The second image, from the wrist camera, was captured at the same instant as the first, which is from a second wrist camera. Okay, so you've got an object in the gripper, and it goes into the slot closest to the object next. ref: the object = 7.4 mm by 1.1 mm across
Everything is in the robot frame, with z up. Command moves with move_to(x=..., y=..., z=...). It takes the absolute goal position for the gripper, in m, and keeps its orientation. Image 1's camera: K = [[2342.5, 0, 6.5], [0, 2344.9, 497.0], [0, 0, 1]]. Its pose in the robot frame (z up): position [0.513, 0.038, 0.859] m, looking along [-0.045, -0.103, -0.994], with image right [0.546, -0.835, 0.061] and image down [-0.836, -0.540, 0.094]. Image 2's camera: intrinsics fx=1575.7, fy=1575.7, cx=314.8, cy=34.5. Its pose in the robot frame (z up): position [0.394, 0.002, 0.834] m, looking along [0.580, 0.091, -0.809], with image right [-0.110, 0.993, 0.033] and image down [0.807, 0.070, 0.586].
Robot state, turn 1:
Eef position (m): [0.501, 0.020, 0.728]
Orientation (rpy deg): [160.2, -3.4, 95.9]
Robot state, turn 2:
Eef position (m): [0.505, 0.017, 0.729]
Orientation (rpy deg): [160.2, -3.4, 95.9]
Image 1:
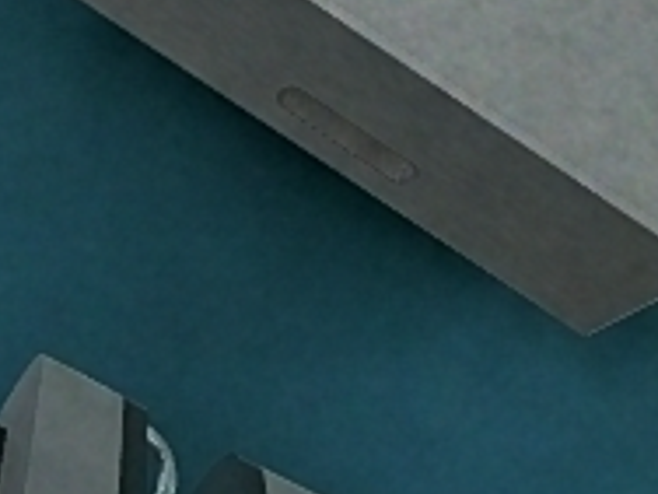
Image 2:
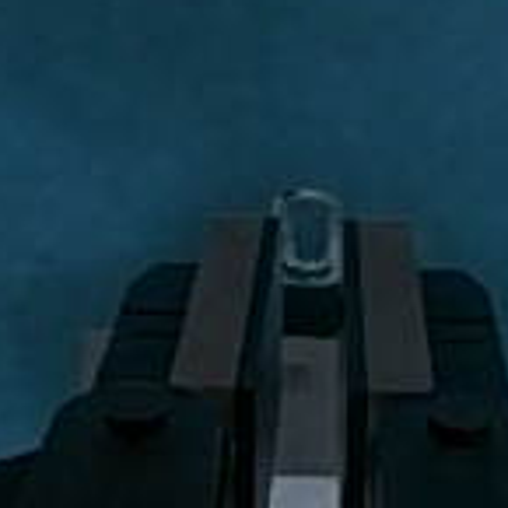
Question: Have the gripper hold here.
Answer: move_to(x=0.505, y=0.017, z=0.729)

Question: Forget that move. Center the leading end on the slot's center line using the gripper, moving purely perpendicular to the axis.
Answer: move_to(x=0.505, y=0.015, z=0.729)
